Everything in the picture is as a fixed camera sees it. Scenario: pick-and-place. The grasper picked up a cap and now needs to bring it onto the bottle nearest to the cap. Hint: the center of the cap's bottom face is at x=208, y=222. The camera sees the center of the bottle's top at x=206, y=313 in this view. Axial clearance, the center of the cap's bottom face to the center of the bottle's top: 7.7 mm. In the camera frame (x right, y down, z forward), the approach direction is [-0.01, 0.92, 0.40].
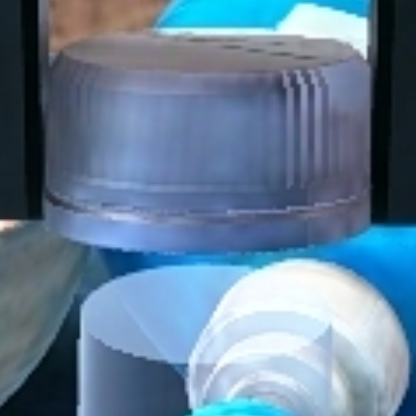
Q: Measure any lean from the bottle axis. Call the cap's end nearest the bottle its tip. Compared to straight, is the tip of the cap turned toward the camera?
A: Yes
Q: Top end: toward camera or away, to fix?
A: toward
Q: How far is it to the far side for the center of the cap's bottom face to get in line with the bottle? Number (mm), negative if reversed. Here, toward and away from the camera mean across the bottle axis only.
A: -4.9
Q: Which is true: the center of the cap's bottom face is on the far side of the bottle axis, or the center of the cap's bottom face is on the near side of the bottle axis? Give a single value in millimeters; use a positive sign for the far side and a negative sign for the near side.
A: 4.9
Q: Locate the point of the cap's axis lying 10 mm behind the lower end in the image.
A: x=208, y=123
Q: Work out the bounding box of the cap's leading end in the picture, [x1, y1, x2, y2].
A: [44, 192, 373, 254]
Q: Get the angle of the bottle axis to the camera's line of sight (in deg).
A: 67°
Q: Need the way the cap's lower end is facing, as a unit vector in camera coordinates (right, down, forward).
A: [0.00, 0.98, 0.21]
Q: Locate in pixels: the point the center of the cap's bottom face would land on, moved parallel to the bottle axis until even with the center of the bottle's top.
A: x=208, y=293
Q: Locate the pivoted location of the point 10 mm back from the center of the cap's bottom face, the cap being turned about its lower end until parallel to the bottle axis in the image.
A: x=208, y=128
